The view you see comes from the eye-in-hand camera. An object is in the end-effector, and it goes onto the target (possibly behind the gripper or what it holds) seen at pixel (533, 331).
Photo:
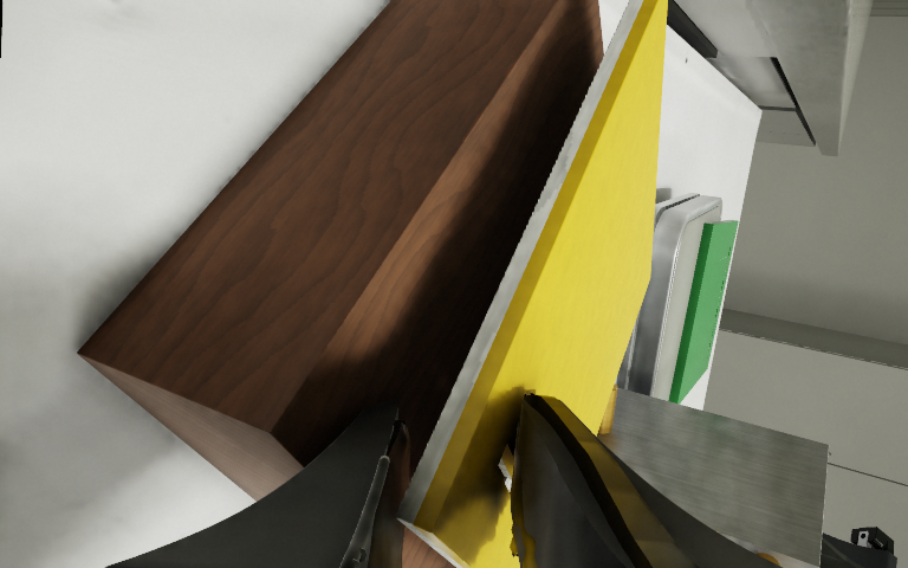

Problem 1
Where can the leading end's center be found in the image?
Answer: (567, 341)

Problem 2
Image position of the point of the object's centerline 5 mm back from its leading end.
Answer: (586, 346)

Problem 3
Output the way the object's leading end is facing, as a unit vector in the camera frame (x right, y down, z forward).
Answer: [-0.89, -0.24, 0.38]

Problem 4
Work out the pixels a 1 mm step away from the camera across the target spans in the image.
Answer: 1.4

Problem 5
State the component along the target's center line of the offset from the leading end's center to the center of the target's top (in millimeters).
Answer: 8.9 mm

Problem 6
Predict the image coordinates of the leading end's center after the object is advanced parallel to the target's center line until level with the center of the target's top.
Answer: (534, 333)

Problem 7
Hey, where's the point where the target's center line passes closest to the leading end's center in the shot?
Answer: (566, 339)

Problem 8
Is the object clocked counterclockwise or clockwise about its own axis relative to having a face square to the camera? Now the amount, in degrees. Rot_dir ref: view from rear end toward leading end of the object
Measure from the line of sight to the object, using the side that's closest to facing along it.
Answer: clockwise, 24 degrees

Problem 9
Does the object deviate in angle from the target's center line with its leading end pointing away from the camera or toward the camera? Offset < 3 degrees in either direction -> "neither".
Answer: toward

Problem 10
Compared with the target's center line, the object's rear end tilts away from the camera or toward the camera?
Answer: away

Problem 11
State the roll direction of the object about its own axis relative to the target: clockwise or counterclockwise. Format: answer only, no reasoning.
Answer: counterclockwise

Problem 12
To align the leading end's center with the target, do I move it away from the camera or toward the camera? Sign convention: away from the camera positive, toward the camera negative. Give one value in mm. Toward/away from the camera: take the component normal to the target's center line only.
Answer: -1.2

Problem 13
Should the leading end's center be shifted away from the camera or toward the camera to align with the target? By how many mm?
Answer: toward, 1.2 mm
